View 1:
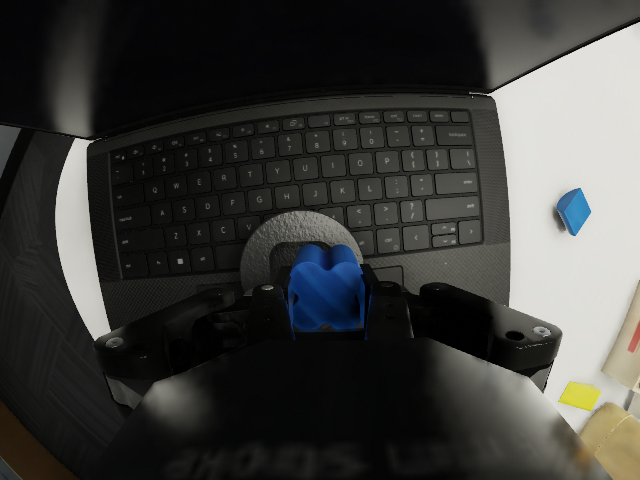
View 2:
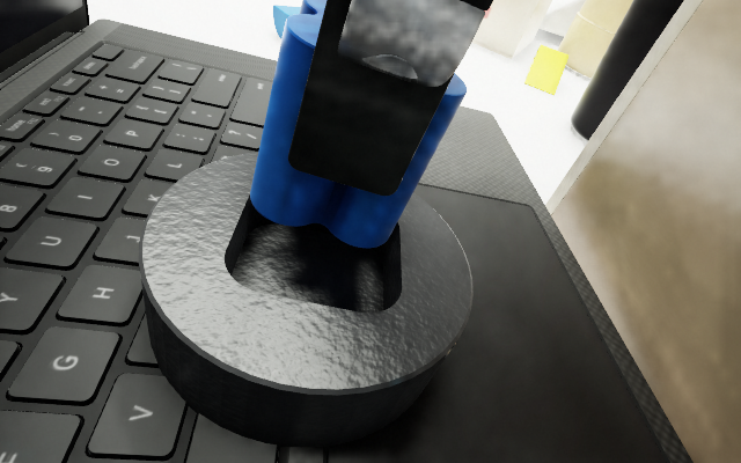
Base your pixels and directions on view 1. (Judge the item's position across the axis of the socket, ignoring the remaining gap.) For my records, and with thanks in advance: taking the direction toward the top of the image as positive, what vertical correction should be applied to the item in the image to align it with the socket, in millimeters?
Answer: -1 mm
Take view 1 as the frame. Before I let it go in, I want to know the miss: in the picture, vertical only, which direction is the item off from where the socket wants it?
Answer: Up
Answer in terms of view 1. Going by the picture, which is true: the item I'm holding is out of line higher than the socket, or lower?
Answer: higher
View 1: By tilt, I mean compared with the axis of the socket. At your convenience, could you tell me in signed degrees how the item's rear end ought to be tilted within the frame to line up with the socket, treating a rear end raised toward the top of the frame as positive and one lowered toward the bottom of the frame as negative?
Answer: +4.6°
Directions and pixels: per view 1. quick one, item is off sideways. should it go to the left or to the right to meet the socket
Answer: to the left
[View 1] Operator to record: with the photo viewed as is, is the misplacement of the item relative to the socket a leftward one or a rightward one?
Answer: Rightward
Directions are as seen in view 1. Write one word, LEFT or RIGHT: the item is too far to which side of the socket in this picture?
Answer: RIGHT
